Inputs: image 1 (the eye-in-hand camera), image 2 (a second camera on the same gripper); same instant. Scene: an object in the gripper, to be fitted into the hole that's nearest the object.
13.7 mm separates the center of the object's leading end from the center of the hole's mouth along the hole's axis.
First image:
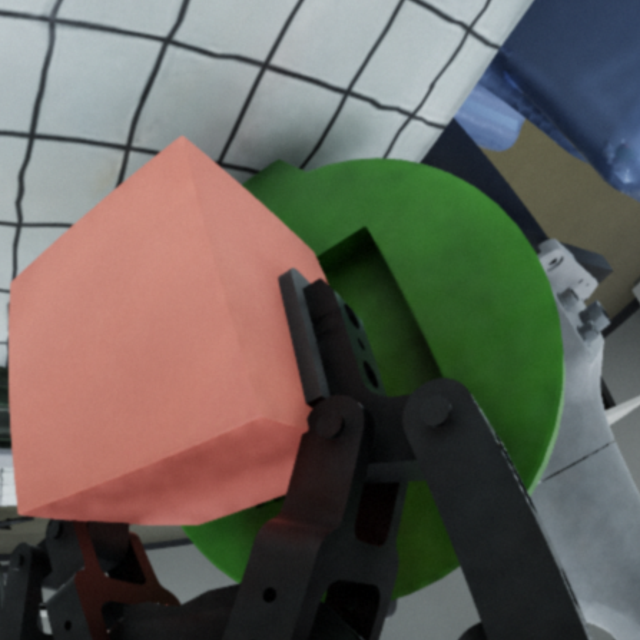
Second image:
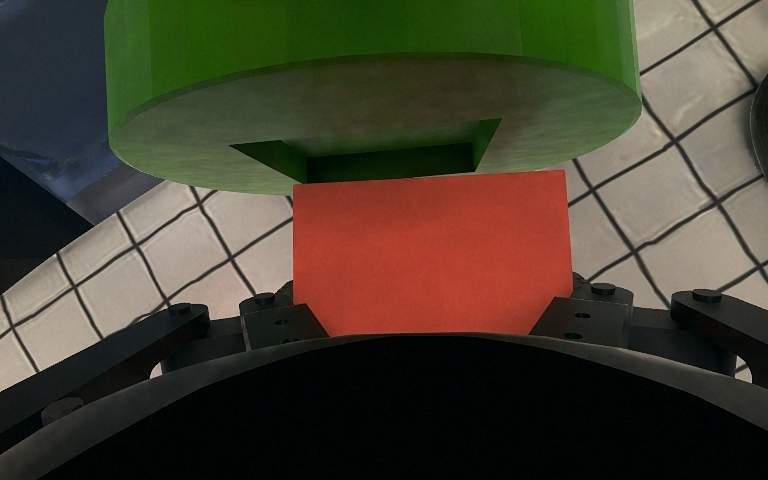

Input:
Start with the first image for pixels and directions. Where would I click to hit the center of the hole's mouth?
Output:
(316, 366)
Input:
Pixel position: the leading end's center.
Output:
(259, 390)
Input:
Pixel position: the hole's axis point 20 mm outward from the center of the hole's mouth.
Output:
(284, 351)
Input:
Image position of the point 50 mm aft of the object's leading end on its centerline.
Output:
(149, 349)
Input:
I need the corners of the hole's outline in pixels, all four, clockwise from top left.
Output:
(209, 326), (366, 223), (461, 418), (256, 509)
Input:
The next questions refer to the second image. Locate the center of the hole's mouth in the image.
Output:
(378, 161)
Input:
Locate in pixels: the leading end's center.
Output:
(425, 195)
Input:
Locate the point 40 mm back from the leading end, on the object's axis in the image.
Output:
(430, 317)
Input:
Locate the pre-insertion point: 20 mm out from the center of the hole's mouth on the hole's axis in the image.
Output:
(381, 219)
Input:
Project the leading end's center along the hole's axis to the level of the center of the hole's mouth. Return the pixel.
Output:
(422, 154)
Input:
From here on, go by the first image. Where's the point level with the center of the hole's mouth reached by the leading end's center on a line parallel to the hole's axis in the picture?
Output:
(282, 397)
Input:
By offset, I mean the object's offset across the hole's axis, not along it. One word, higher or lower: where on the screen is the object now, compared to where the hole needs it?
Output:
lower
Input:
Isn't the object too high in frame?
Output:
No
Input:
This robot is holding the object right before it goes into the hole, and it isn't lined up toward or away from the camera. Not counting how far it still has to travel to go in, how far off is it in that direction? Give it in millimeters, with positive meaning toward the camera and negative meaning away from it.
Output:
-7.9 mm
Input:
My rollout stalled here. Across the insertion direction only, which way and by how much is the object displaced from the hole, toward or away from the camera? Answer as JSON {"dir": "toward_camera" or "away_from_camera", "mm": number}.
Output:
{"dir": "away_from_camera", "mm": 7.9}
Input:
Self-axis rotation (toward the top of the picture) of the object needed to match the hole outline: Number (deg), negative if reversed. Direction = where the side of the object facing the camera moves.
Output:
1
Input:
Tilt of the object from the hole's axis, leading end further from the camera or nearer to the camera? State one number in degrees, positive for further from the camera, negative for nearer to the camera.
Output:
1
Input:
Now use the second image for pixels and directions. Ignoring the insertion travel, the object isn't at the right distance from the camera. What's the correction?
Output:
Move it farther from the camera.
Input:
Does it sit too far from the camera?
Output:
No.
